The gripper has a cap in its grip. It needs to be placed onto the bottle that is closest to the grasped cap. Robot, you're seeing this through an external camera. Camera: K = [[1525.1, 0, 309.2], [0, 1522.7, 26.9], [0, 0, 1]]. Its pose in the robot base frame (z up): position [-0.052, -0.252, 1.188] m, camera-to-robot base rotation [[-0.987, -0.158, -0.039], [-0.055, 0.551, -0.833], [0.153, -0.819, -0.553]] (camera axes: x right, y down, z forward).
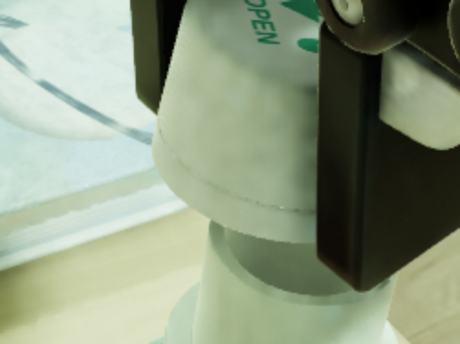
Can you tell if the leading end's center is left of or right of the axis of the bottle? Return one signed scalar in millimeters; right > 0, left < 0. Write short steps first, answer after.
Leading end at (273, 166), bottle at (306, 236)
Gap along the axis ≈ 11.2 mm
Pushed straight on, it lands at (261, 233)
Its miss has a component of 44.5 px left
Scale that way ≈ 7.78 px/mm
Offset = 44.5 / 7.78 = 5.7 mm
Answer: -5.7
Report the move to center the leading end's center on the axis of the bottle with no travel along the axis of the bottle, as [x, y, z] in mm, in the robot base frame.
[-5.8, -0.8, 0.0]
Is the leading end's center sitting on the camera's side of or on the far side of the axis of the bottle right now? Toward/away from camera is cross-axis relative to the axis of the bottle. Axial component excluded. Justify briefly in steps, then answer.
Leading end at (273, 166), bottle at (306, 236)
Gap along the axis ≈ 11.2 mm
Pushed straight on, it lands at (261, 233)
Its miss has a component of 6.0 px towards the camera
Scale that way ≈ 5.18 px/mm
Offset = 6.0 / 5.18 = 1.2 mm
Answer: camera's side
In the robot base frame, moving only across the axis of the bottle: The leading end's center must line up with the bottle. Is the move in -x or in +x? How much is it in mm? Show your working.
Move right ≈ 5.7 mm, along [-1.00, 0.06, 0.00]
Move away from the camera ≈ 1.2 mm, along [-0.06, -1.00, 0.00]
x: 5.7 × -1.0 + 1.2 × -0.06 = -5.8 mm
Answer: 5.8 mm -x
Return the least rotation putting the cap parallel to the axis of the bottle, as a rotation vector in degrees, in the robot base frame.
[-5, 3, 0]
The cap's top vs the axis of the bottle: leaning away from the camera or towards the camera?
away
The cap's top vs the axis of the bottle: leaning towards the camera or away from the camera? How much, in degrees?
5 deg away
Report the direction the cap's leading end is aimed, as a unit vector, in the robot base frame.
[0.06, 0.09, -0.99]
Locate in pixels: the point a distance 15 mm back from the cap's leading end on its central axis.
(299, 64)
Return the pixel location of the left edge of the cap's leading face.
(153, 137)
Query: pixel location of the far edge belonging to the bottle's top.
(317, 175)
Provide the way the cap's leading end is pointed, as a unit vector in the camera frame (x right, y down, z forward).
[-0.22, 0.86, 0.47]
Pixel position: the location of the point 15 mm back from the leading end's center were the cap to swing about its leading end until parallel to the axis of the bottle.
(291, 69)
